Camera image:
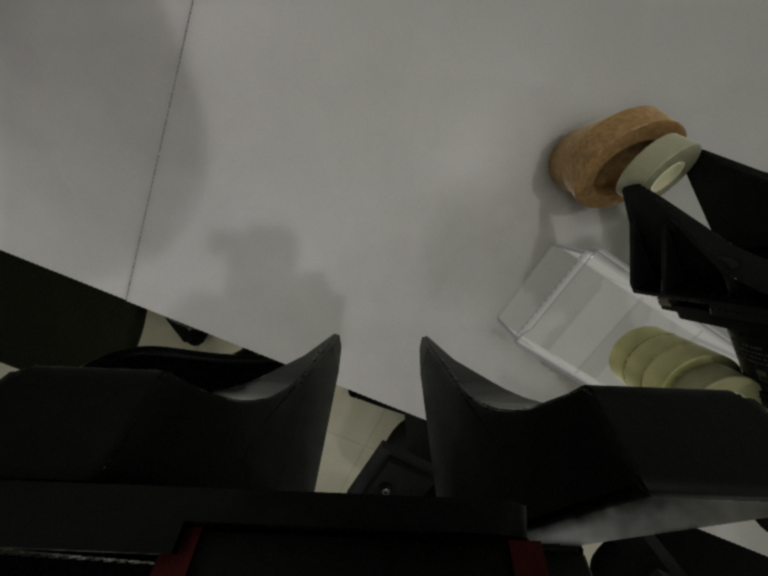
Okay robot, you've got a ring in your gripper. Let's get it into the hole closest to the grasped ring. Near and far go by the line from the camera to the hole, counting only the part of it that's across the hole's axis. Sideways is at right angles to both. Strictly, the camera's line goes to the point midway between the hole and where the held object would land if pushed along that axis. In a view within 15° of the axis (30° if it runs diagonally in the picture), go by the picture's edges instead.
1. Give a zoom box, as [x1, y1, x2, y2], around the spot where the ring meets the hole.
[580, 60, 740, 220]
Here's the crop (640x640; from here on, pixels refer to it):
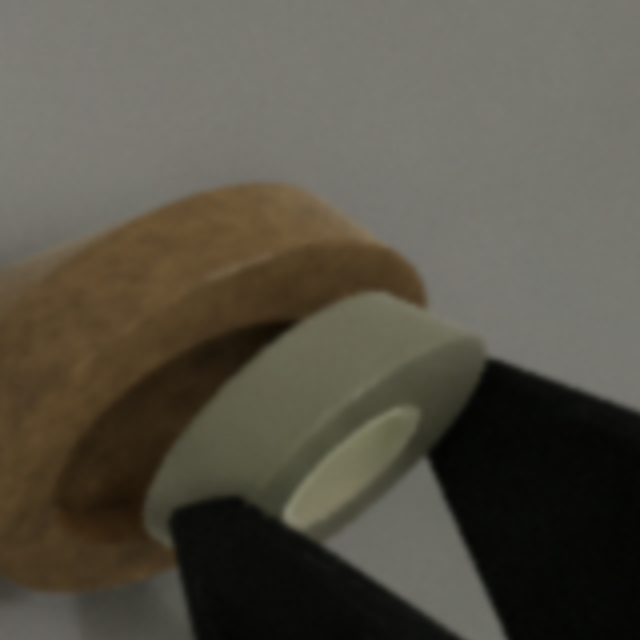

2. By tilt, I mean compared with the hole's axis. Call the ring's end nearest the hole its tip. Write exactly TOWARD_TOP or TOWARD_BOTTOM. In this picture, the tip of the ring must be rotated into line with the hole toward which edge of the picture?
TOWARD_TOP

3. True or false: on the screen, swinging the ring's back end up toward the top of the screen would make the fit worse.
True

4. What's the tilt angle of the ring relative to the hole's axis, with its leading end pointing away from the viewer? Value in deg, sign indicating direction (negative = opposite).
-14

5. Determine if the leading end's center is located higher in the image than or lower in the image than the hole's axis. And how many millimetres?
higher, 9 mm

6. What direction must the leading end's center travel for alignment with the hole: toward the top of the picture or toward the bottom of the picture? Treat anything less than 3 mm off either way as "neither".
down

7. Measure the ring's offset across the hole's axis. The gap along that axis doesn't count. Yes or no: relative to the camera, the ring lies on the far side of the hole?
No

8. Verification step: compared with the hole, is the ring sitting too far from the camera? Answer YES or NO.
NO
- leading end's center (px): [260, 421]
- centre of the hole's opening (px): [189, 441]
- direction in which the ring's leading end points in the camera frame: [-0.39, -0.72, 0.57]
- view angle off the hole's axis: 53°
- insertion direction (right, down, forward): [-0.09, -0.81, 0.58]
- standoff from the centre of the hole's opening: 12 mm
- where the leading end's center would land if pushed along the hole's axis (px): [222, 385]
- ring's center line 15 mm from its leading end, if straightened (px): [310, 469]
